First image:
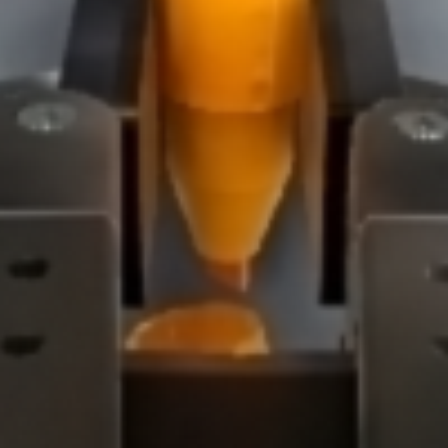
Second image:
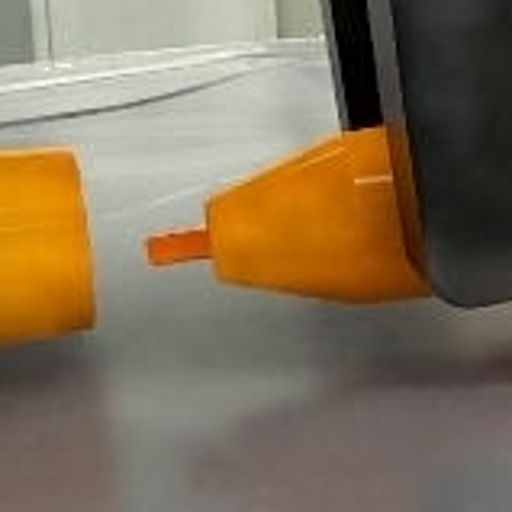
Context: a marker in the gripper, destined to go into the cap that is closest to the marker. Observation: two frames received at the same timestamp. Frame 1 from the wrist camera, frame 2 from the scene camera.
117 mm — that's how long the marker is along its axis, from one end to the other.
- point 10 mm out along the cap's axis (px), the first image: (177, 258)
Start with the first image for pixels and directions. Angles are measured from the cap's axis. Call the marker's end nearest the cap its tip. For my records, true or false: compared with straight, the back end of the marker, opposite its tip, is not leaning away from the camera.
True
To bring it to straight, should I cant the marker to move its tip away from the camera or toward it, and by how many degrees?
Tip toward the camera, 6°
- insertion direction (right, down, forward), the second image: [-0.99, 0.12, -0.06]
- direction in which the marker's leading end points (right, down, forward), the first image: [-0.06, 0.89, 0.44]
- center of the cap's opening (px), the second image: (82, 238)
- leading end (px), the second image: (148, 251)
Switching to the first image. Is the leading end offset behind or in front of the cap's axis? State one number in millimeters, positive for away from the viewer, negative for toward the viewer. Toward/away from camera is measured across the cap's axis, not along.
0.2
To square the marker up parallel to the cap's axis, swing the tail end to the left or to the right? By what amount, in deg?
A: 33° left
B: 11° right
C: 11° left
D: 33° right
C
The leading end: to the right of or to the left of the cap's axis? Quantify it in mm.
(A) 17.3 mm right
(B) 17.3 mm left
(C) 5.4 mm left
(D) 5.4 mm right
D
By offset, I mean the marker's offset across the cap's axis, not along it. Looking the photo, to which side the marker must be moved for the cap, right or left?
Left
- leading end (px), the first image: (231, 287)
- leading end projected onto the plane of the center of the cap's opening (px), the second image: (89, 259)
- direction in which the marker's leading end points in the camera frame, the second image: [-0.98, 0.15, 0.15]
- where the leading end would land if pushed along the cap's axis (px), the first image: (238, 323)
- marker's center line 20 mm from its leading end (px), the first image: (235, 132)
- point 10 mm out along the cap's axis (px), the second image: (195, 224)
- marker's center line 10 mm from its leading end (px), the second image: (271, 232)
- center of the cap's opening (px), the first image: (193, 333)
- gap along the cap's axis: 4.9 mm
